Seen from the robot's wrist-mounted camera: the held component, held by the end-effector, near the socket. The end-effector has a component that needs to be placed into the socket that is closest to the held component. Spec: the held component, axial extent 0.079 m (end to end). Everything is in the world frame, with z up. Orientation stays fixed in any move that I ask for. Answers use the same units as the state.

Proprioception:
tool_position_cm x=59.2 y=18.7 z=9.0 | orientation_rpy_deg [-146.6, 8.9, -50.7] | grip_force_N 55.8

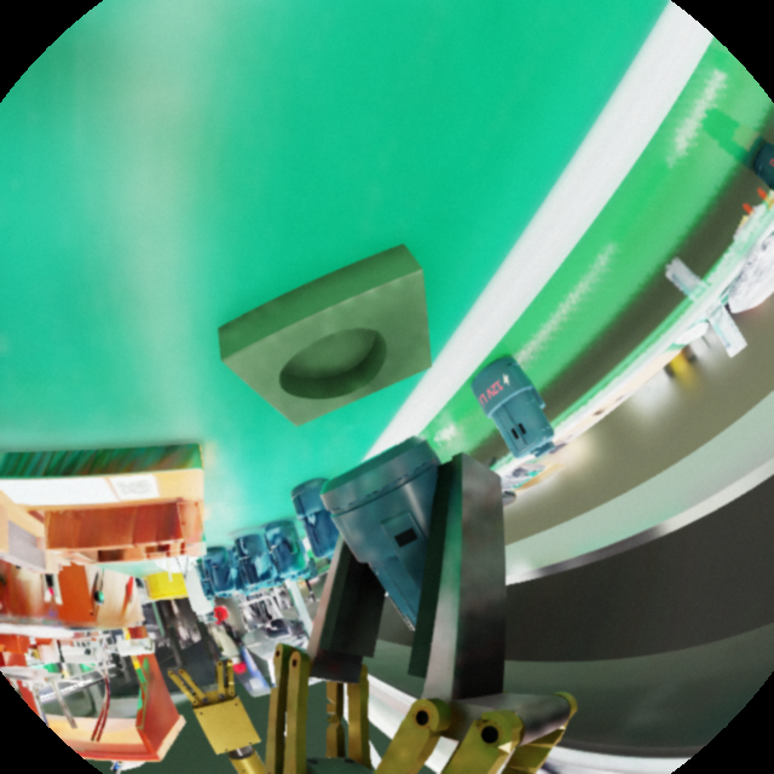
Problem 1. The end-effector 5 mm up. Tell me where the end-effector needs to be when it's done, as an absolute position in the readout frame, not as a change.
x=59.2 y=18.7 z=9.5
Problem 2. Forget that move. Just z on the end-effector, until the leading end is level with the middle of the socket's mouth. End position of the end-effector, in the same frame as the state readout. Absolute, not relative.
x=59.2 y=18.7 z=4.9
